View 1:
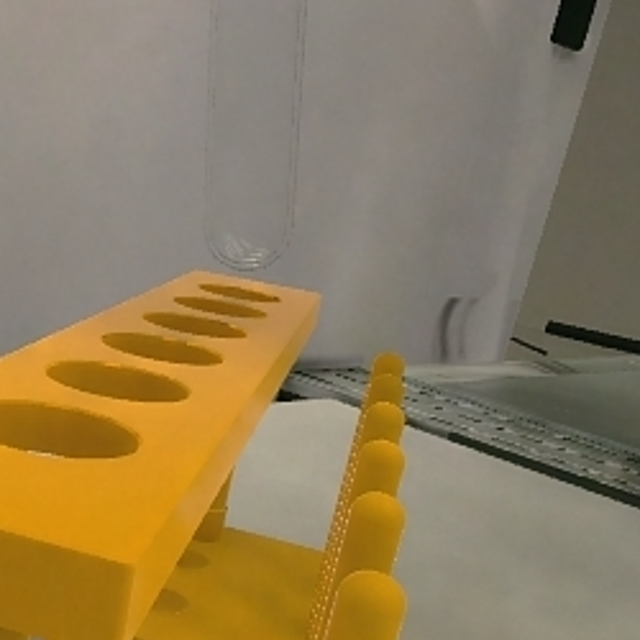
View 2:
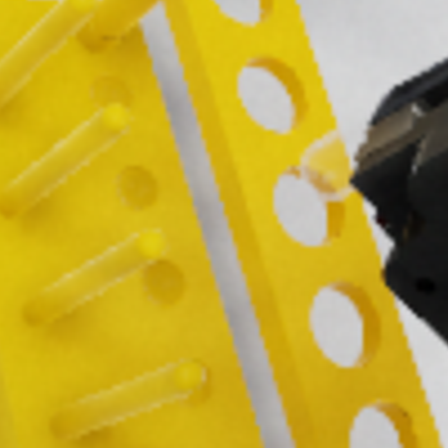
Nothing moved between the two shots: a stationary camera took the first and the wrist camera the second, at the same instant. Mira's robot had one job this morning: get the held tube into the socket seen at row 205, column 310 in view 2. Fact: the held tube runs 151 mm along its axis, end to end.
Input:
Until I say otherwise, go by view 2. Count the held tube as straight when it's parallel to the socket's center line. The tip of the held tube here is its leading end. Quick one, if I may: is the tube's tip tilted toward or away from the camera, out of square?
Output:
Toward
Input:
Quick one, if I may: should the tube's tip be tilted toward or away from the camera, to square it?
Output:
Away
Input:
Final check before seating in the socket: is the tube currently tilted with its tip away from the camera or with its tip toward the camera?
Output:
It is tilted with its tip 9° toward the camera.
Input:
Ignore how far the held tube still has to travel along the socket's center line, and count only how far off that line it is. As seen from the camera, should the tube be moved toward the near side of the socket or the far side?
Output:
far
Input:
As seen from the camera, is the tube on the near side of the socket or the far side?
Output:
near
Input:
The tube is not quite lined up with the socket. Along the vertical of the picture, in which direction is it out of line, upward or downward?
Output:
Upward
